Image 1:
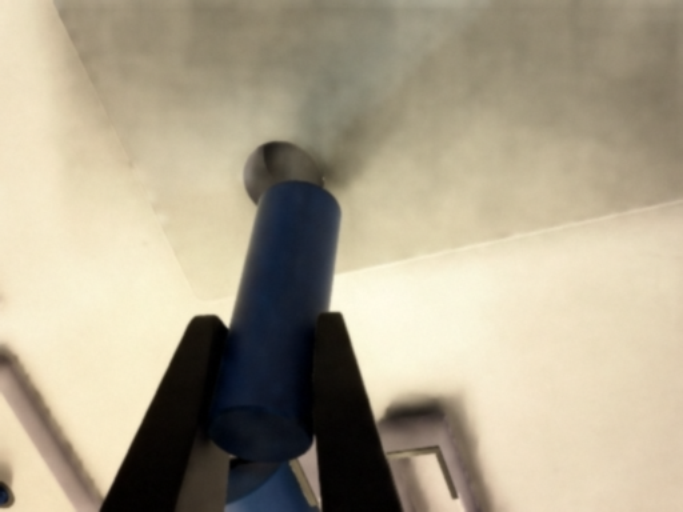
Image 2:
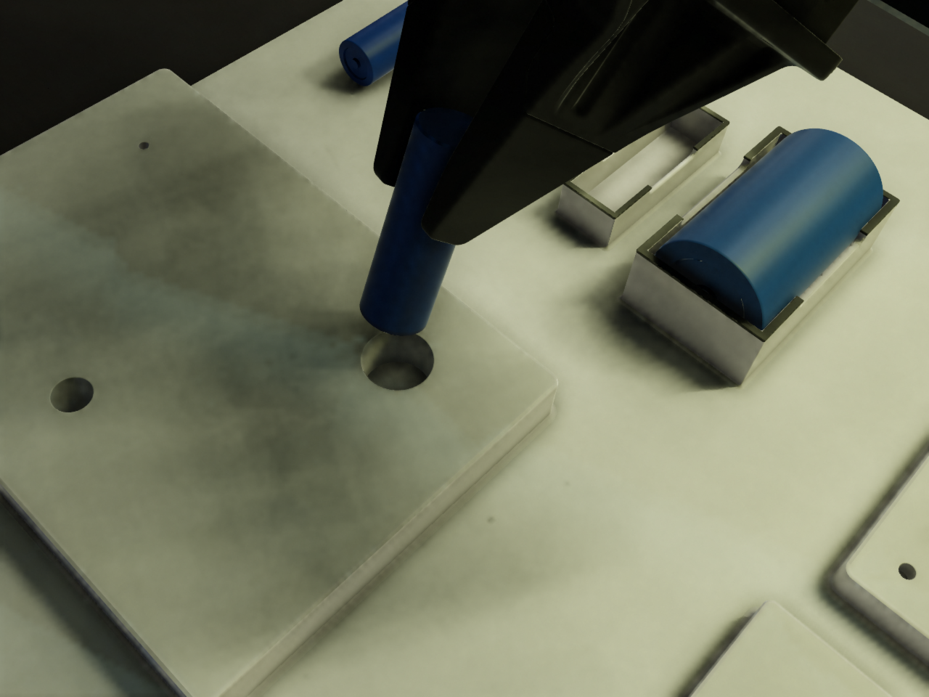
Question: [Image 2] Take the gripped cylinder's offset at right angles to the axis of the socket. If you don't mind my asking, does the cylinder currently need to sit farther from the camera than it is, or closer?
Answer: closer

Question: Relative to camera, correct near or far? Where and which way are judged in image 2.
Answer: Near

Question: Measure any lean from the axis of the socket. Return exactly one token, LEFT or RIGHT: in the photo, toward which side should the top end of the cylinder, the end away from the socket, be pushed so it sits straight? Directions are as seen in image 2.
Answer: LEFT

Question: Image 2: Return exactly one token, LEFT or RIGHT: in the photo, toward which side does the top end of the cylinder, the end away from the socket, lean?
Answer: RIGHT

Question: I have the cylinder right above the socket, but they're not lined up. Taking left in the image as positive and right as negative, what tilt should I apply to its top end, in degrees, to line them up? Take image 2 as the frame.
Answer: 14°

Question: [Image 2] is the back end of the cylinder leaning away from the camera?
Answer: yes

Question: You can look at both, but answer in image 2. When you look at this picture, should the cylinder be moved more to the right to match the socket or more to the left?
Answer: right

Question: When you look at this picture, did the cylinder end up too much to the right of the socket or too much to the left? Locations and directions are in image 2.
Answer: left

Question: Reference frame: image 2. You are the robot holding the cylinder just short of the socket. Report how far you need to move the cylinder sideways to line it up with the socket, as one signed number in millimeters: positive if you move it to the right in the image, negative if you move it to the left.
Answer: +1.1 mm
